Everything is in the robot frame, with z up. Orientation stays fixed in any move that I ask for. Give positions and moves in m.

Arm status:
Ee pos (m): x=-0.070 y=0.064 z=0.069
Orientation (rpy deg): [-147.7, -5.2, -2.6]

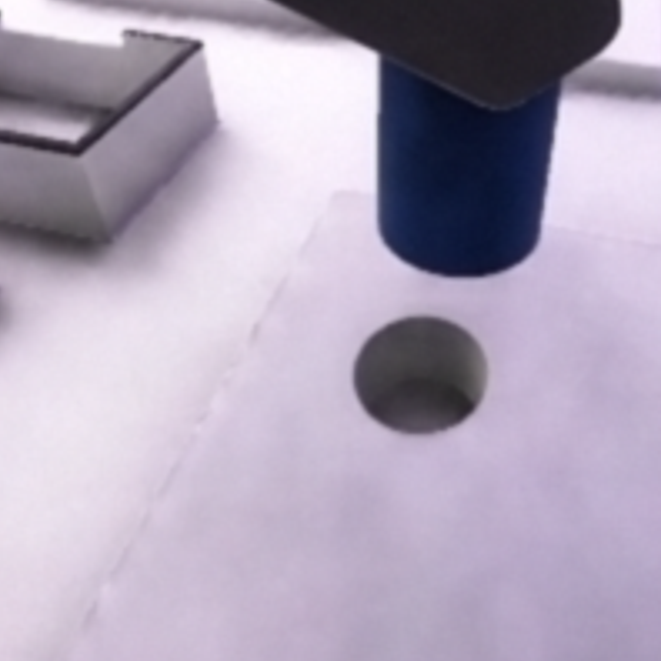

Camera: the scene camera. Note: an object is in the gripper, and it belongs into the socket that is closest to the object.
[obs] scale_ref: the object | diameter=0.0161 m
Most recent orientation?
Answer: [-147.7, -5.2, -2.6]

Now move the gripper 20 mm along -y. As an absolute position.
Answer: x=-0.070 y=0.044 z=0.069
